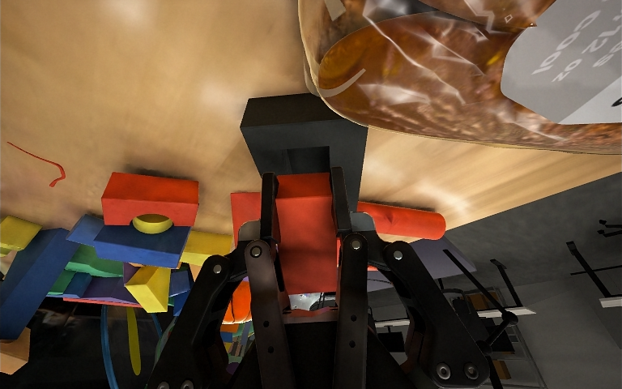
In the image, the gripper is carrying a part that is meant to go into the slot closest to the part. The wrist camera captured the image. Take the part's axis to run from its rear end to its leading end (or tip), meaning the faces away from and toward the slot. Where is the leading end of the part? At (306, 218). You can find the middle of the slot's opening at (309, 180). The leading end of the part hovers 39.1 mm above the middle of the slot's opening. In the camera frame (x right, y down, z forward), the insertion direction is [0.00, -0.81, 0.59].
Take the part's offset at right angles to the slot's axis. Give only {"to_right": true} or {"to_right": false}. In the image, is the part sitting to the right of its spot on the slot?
{"to_right": false}
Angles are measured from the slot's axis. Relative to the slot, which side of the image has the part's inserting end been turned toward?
Left
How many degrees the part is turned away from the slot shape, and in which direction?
3° clockwise
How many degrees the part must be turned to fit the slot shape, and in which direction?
3° counterclockwise
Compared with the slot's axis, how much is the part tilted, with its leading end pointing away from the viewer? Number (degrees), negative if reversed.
28
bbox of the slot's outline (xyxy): [279, 145, 331, 205]
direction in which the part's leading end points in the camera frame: [-0.05, -0.43, 0.90]
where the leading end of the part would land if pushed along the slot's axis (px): (306, 180)
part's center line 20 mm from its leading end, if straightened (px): (305, 243)
